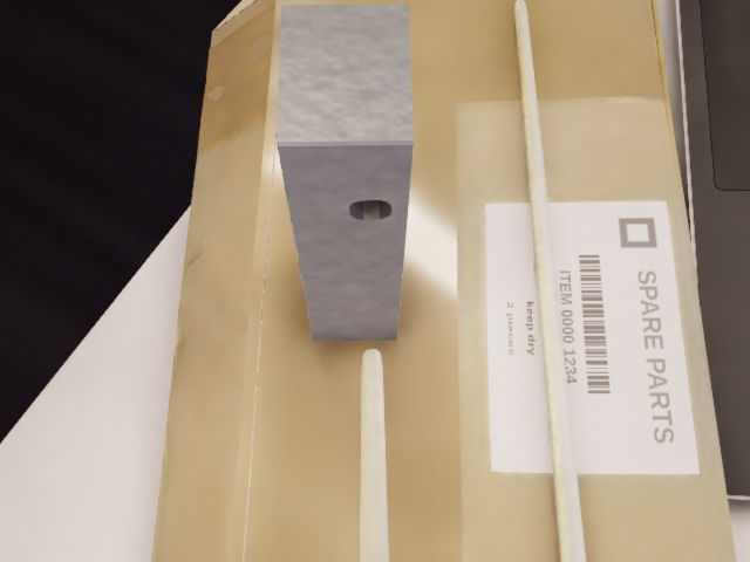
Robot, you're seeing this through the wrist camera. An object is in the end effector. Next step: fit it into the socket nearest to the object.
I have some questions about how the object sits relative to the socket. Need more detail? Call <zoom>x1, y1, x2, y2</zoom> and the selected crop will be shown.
<zoom>150, 140, 520, 510</zoom>
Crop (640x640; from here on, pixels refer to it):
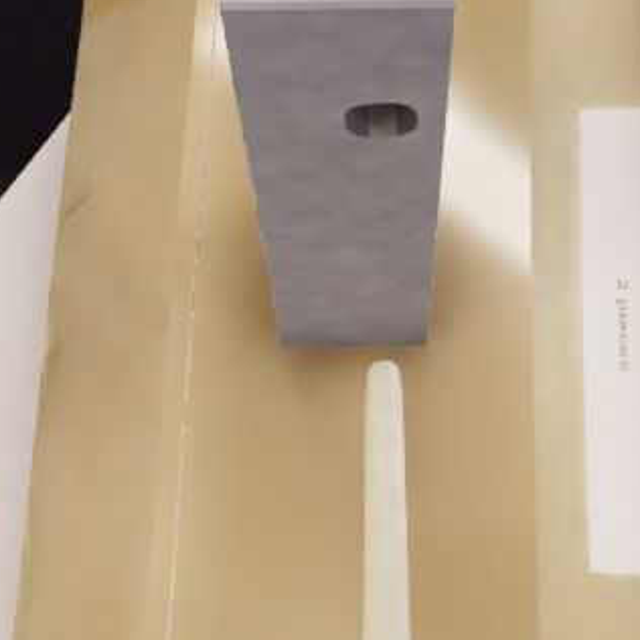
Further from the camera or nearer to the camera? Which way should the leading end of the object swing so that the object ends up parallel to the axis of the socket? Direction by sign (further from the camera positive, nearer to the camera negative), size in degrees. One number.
-15
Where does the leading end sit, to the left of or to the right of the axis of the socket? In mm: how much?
0.1 mm left
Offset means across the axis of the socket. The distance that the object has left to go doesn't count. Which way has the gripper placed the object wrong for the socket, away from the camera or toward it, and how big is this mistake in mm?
Toward the camera, 1.8 mm.
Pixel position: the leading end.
(383, 366)
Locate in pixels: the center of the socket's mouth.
(380, 120)
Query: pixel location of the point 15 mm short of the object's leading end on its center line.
(385, 497)
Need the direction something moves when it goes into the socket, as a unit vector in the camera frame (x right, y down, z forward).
[-0.02, -0.91, 0.41]
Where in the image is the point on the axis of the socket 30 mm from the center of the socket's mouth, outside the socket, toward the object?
(385, 379)
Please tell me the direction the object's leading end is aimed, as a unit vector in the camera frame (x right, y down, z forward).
[-0.01, -0.78, 0.63]
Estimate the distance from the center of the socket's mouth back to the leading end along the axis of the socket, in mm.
29.2
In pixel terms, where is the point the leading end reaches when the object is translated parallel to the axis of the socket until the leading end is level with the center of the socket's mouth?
(379, 112)
